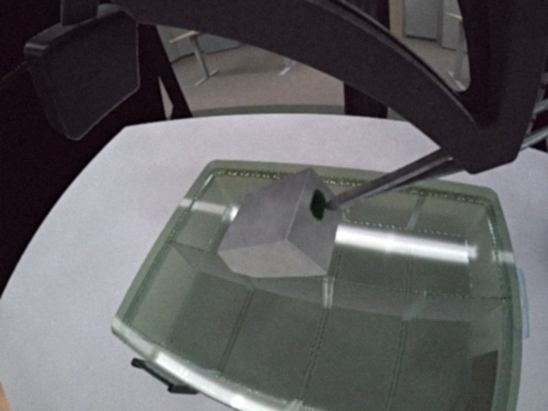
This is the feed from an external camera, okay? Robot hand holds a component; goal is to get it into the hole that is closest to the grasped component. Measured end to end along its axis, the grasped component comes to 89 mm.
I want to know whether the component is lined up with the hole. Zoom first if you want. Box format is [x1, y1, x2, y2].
[290, 150, 420, 280]
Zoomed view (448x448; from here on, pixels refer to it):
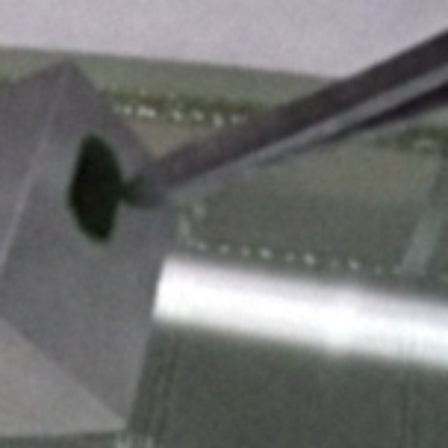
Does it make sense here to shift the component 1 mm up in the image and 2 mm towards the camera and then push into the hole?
Not yet. Tilt the component's rear end 4 deg down in the image and 3 deg away from the camera, pivoting on its leading end. Then make that move, and slide it straight in.
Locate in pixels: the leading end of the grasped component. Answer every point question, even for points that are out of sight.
(122, 195)
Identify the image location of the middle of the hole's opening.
(96, 187)
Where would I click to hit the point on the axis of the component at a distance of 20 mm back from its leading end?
(295, 130)
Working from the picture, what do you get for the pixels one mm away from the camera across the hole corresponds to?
5.6
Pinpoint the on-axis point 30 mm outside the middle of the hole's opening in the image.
(384, 101)
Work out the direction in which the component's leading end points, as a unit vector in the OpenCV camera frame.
[-0.63, 0.28, 0.73]
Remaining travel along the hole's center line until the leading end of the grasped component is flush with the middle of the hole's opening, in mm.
1 mm
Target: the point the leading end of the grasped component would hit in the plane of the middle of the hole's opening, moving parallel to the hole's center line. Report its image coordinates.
(112, 198)
